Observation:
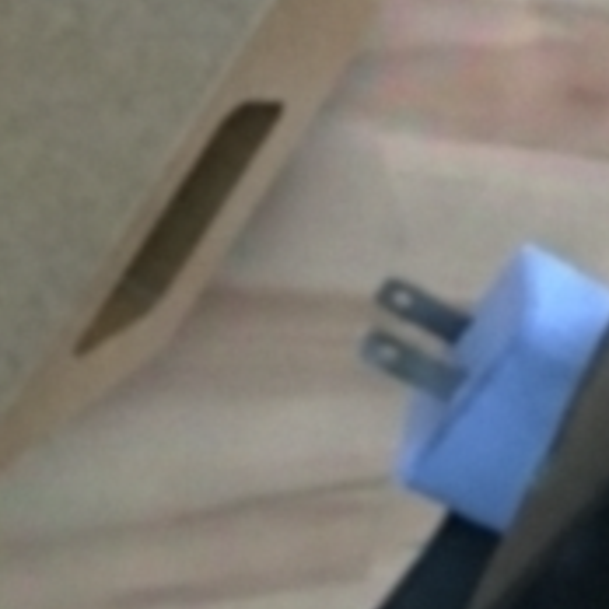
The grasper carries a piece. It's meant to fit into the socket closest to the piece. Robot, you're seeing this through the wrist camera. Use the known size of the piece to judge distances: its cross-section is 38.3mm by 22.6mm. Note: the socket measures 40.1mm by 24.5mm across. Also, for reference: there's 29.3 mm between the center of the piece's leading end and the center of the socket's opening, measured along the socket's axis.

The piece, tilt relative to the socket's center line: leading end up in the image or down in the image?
Down

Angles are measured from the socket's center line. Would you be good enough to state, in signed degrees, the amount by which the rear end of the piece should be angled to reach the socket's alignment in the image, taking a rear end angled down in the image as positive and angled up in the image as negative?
+3°

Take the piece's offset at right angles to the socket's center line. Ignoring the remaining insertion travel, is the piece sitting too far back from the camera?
Yes.

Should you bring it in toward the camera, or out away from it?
In toward the camera

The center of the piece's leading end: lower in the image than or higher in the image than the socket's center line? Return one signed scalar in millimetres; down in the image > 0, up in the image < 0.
-1.9

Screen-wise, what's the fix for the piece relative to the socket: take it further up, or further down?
Take it further down on the screen.

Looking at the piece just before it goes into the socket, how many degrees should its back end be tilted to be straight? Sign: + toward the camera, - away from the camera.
+8°

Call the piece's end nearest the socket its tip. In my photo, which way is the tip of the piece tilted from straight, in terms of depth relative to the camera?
Toward the camera

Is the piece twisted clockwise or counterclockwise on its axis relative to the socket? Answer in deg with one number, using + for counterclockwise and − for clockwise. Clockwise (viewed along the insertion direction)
17

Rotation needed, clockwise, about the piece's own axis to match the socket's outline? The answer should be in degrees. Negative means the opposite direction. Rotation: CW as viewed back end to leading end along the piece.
17

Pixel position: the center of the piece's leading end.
(373, 311)

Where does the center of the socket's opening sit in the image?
(190, 217)

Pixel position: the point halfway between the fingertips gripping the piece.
(563, 388)

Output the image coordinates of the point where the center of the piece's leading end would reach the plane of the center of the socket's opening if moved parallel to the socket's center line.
(204, 209)

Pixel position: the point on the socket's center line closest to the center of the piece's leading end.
(366, 322)

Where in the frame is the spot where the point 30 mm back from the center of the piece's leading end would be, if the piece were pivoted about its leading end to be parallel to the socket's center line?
(537, 409)
